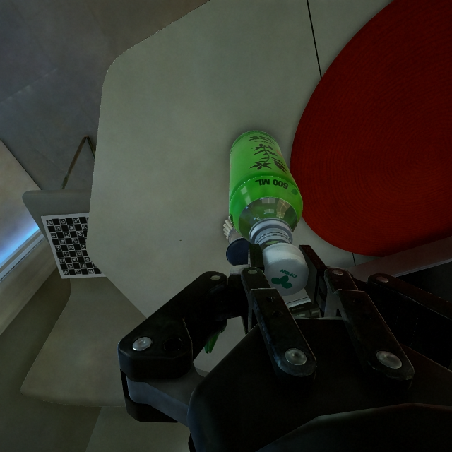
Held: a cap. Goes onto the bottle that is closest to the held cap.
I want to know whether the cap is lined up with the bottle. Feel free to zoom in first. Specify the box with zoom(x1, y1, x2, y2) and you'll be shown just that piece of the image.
zoom(220, 200, 320, 300)
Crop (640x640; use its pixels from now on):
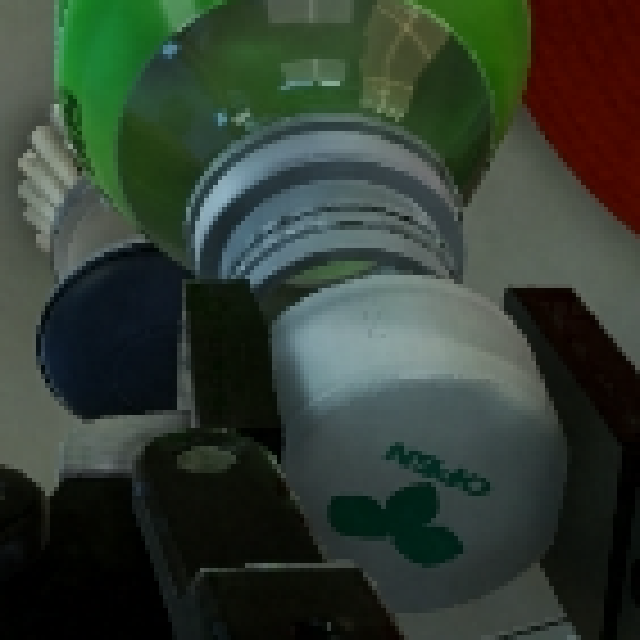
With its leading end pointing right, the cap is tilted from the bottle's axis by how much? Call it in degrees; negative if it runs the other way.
-1
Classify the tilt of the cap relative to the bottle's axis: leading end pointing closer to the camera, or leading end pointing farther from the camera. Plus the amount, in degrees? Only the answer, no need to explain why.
6° farther
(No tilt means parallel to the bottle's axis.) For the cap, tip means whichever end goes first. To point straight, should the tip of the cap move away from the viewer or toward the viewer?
toward
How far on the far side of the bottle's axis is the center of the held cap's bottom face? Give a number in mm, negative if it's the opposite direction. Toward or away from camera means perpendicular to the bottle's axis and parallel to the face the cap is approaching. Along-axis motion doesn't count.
-3.2
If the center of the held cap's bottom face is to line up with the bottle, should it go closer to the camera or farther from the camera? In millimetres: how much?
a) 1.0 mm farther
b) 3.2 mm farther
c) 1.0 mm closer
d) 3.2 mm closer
b
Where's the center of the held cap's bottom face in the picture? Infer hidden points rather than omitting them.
(383, 391)
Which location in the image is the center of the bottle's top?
(345, 338)
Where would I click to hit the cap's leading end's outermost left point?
(238, 419)
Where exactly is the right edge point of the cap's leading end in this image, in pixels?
(532, 362)
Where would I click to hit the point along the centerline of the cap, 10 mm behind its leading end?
(400, 453)
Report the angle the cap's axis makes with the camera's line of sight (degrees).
38
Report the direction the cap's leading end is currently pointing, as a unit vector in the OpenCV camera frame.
[0.03, -0.48, 0.88]
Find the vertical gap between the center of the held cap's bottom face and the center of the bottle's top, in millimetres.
12.5
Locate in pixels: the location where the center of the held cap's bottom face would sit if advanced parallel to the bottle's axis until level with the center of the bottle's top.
(366, 311)
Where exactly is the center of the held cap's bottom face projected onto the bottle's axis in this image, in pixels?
(362, 418)
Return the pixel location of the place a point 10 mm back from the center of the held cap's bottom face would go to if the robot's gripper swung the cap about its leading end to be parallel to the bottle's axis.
(399, 462)
